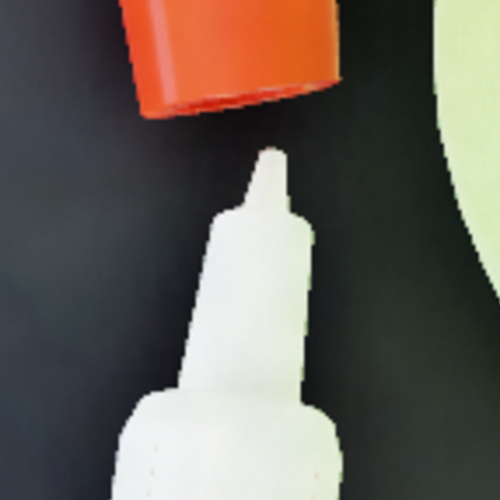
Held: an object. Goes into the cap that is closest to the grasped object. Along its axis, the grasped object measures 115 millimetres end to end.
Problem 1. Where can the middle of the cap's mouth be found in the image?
[239, 99]
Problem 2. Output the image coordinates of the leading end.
[273, 152]
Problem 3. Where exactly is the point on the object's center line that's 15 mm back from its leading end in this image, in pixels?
[248, 329]
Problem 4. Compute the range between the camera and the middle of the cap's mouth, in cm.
17.2 cm
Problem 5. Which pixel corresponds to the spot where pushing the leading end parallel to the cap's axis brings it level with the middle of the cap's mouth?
[266, 94]
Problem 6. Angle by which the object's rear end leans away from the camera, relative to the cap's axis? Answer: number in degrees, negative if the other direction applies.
-19.5
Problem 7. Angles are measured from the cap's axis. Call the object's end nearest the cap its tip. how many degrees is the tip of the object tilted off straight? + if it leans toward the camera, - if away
-19.5°
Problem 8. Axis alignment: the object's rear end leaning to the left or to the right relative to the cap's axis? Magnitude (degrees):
14.2° left
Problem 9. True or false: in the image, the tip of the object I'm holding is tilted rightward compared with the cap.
True
